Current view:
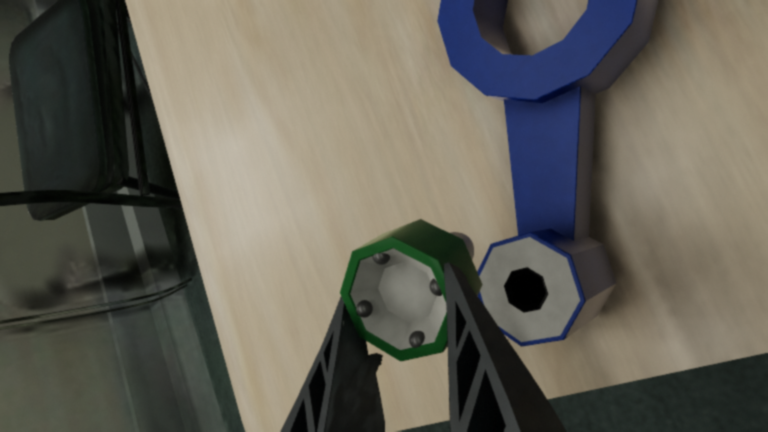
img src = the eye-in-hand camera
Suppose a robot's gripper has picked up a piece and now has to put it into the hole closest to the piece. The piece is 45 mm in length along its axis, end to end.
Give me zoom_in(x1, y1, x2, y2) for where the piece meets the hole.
zoom_in(320, 140, 600, 420)
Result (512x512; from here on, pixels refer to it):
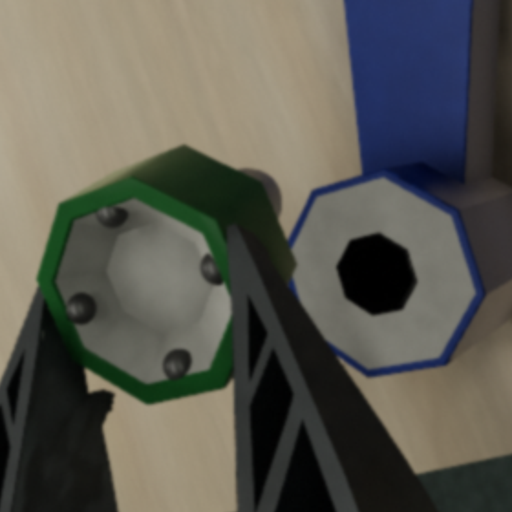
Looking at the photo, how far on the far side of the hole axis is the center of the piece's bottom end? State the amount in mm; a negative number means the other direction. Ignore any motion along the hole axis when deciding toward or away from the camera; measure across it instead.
7.4
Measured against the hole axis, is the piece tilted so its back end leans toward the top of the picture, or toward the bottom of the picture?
Down
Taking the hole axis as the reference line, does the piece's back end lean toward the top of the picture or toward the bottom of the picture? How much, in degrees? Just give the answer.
14° down
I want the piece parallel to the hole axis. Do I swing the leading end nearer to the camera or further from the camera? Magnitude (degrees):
4° nearer
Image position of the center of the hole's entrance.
[375, 274]
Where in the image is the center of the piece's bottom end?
[255, 195]
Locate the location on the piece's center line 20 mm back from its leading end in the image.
[211, 233]
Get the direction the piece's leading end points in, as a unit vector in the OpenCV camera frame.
[0.46, -0.24, 0.85]
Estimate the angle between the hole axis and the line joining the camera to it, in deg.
24
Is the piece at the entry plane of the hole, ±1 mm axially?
No
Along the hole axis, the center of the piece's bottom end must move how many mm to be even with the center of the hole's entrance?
21.4 mm
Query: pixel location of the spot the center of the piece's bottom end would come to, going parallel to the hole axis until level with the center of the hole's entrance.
[309, 186]
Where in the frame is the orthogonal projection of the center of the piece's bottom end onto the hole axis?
[325, 294]
